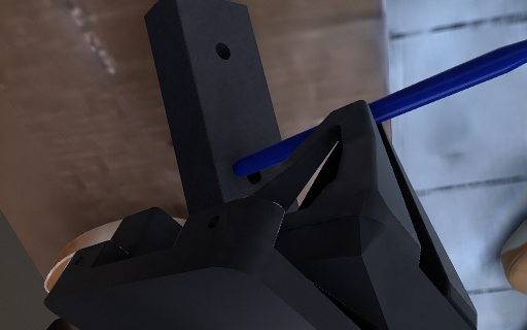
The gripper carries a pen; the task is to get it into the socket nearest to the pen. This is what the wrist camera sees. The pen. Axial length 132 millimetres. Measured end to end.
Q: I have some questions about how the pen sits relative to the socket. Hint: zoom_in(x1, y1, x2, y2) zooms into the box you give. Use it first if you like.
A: zoom_in(190, 110, 300, 220)
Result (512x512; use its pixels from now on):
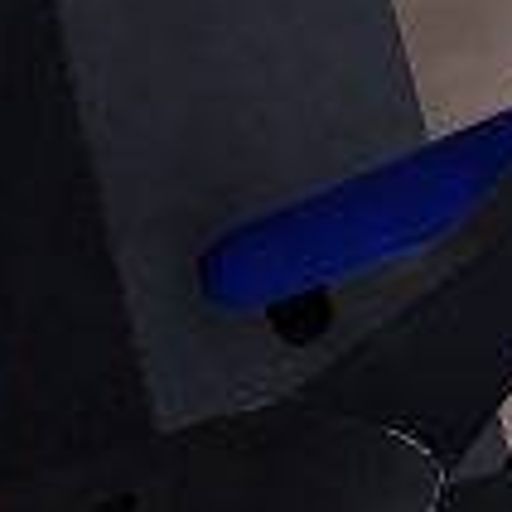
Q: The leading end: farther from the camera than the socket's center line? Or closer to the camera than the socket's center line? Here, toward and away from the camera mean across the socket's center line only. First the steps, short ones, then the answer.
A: Leading end at (220, 277), socket at (298, 305)
Gap along the axis ≈ 0.8 mm
Pushed straight in, it lands at (214, 280)
Its miss has a component of 68.3 px closer to the camera
Scale that way ≈ 7.53 px/mm
Offset = 68.3 / 7.53 = 9.1 mm
So: closer
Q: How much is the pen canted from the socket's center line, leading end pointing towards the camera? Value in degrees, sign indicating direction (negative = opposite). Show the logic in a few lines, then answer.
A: If it were straight, the pen would be seen about 43° from end-on
It's seen about 50° from end-on
Its tail end leans 50 - 43 = 7° farther from the camera, so its leading end points closer to the camera
So: 7
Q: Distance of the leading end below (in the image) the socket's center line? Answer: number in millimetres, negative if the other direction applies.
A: -5.3
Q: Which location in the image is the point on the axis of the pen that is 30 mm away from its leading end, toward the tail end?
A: (466, 176)
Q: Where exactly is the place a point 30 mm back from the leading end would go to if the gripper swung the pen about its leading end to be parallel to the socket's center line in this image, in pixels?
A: (442, 187)
